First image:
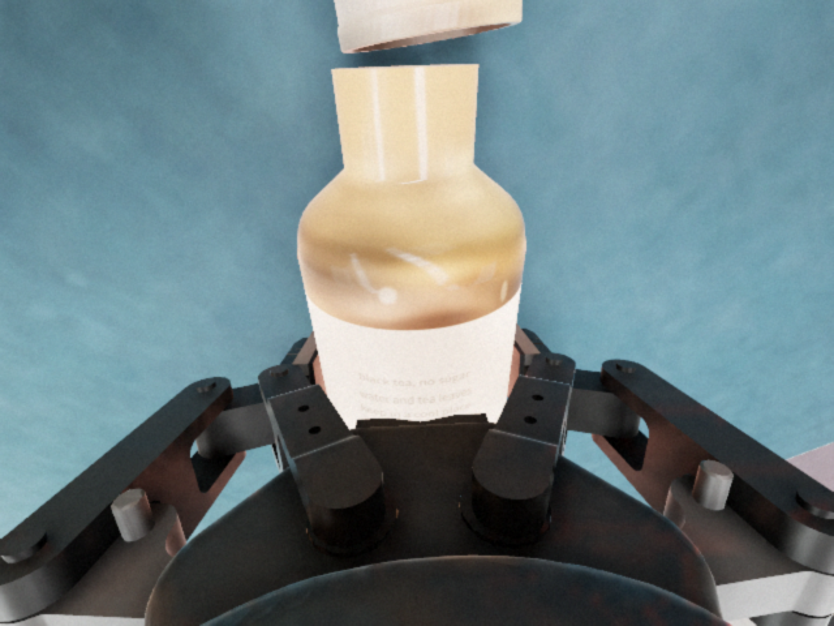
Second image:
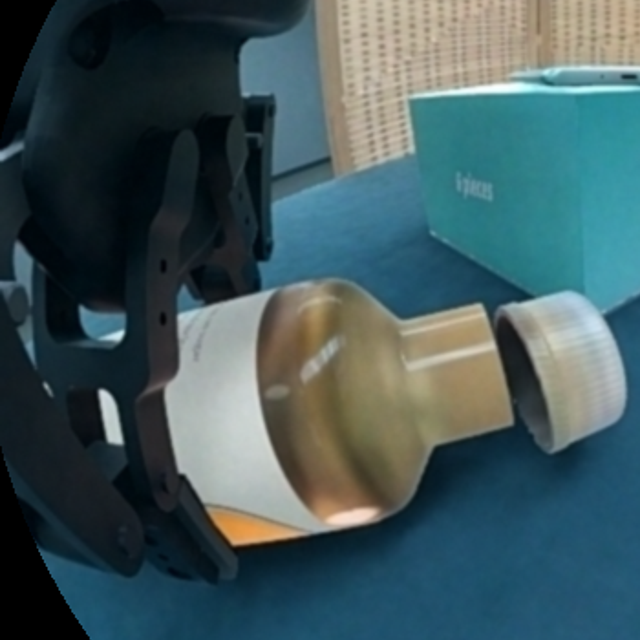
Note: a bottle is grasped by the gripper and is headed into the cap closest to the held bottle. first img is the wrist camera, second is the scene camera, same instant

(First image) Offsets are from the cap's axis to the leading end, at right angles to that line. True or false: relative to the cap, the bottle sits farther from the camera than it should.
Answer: False

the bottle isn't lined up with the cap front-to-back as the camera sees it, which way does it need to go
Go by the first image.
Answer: back, away from the camera

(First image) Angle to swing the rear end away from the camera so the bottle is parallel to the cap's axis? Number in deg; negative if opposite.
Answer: -0.3

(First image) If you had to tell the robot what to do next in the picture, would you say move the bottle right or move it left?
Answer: I'd say move it right.

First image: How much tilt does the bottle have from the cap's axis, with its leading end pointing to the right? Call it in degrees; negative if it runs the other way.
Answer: 6.2

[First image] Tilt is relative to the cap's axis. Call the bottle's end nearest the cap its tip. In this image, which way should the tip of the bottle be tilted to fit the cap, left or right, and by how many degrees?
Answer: Left, 6.2 degrees

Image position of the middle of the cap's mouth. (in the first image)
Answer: [429, 38]

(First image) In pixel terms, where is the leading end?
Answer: [405, 66]

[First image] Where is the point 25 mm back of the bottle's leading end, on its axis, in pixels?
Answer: [409, 176]

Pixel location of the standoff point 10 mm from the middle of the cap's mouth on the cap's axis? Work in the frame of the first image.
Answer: [434, 88]

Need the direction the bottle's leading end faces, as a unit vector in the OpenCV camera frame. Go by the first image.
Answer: [-0.03, -0.83, -0.56]

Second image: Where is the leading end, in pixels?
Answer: [495, 364]

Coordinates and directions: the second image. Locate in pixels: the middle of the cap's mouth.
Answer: [521, 381]

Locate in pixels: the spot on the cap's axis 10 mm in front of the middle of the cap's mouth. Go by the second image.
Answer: [486, 393]

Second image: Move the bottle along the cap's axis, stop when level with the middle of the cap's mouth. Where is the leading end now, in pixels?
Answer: [511, 359]

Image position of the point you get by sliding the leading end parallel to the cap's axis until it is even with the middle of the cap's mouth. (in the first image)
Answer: [402, 42]
